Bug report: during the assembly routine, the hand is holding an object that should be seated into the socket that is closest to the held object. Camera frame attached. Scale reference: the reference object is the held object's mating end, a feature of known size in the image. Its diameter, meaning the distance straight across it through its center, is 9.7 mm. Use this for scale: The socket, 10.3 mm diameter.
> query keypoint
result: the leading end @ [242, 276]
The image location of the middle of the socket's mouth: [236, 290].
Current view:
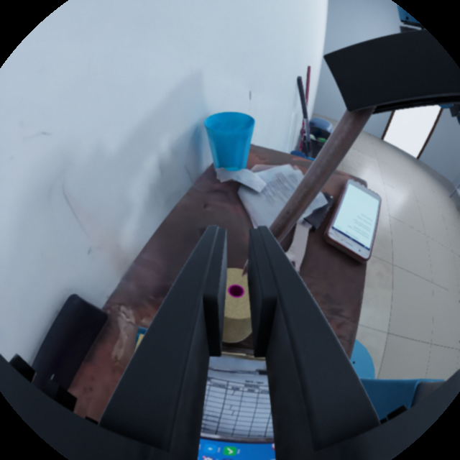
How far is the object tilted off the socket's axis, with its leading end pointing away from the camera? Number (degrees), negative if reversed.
+7

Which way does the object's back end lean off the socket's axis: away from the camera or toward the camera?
toward

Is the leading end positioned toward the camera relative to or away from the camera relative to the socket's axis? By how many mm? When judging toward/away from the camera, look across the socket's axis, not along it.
away, 0.8 mm

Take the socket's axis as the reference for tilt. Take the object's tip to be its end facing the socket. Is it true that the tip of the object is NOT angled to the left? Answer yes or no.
no

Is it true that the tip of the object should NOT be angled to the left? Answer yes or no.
yes
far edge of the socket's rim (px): [237, 285]
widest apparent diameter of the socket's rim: 14 px
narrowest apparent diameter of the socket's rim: 11 px
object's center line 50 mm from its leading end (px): [280, 227]
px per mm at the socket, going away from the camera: 1.0
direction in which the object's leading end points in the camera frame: [-0.35, 0.66, 0.66]
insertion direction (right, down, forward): [-0.12, 0.82, 0.56]
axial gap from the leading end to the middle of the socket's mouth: 16.7 mm
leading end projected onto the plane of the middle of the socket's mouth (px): [238, 290]
